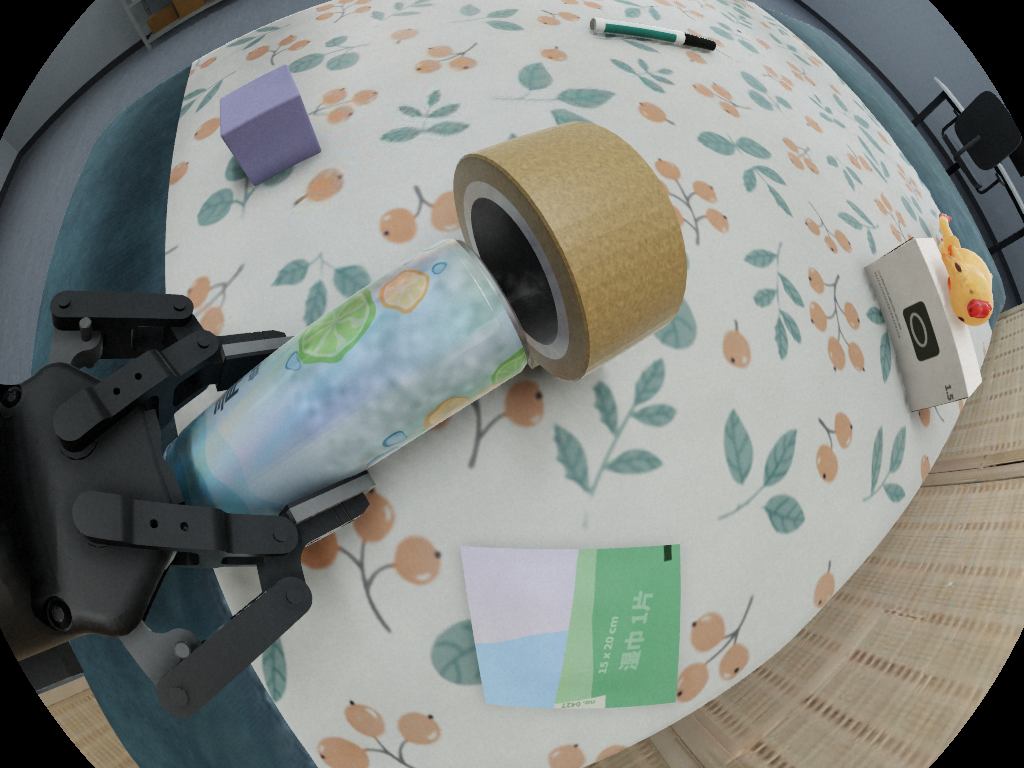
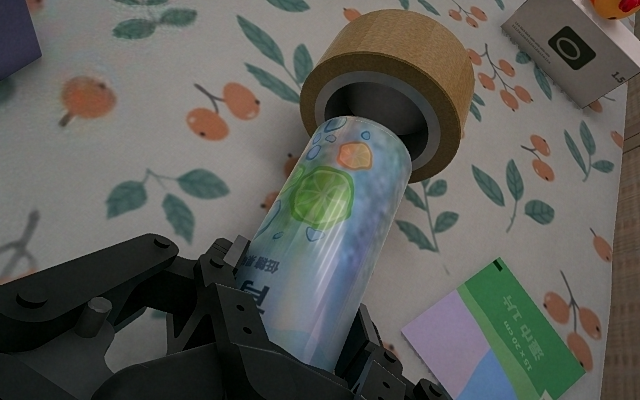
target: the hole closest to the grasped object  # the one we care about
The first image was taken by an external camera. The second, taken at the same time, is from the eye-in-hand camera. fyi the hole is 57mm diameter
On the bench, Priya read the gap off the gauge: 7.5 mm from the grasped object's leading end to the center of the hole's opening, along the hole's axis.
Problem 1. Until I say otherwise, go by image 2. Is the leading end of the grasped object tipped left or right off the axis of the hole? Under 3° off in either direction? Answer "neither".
neither

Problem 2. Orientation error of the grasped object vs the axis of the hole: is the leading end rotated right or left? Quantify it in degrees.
0°

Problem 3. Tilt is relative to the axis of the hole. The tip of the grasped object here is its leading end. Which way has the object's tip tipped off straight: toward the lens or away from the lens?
Toward the lens, by 6°.

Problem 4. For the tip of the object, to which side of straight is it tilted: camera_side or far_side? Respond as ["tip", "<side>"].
["tip", "camera_side"]

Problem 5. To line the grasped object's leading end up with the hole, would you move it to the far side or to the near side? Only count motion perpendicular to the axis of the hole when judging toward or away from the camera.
near side

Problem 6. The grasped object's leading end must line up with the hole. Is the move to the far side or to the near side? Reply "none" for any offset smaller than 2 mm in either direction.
near side
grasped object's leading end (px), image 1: (493, 298)
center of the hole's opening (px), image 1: (510, 273)
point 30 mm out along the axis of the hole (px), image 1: (433, 312)
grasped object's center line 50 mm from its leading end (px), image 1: (377, 371)
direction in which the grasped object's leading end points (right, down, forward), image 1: [0.84, -0.53, 0.08]
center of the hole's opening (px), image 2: (374, 128)
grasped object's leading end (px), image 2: (364, 149)
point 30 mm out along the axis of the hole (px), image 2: (354, 168)
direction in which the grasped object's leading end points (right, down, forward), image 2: [0.41, -0.80, 0.44]
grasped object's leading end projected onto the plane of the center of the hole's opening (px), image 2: (369, 140)
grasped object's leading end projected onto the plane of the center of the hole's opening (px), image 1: (511, 289)

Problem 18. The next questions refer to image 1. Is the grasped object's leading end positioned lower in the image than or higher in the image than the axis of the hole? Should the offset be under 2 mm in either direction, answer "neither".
lower

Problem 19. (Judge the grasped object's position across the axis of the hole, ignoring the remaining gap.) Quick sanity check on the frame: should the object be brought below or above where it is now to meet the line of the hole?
Above
